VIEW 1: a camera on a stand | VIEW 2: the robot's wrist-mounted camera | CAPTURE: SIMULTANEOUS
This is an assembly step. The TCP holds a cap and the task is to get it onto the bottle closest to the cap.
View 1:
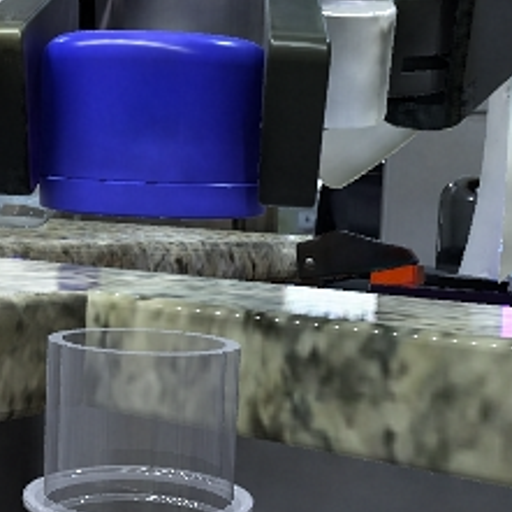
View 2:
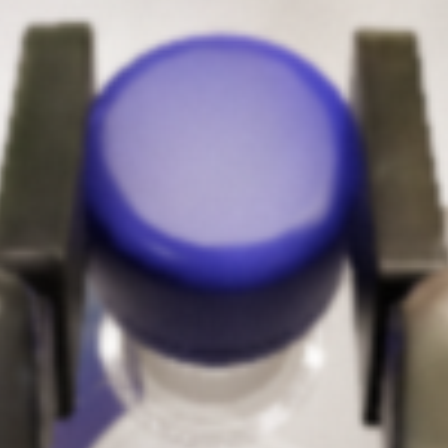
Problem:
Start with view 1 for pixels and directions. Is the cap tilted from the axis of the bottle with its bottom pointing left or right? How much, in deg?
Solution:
Right, 1 degree
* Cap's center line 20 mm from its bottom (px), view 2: (220, 151)
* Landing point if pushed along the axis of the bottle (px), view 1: (146, 337)
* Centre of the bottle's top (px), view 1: (144, 340)
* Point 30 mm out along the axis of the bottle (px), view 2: (218, 165)
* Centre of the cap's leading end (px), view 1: (152, 210)
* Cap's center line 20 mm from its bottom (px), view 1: (157, 56)
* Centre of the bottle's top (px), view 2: (216, 272)
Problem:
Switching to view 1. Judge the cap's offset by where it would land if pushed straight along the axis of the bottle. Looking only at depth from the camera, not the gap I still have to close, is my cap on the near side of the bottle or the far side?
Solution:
It's on the far side.
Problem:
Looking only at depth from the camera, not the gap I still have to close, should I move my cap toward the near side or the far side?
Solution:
Toward the near side.
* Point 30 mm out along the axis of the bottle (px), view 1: (155, 109)
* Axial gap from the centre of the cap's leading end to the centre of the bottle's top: 17.0 mm
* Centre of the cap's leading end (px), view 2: (217, 240)
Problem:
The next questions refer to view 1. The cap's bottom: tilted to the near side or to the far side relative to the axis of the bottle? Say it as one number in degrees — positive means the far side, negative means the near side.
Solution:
3
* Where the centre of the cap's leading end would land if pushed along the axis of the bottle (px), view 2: (216, 296)
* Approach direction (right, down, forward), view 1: [-0.05, 1.00, 0.07]
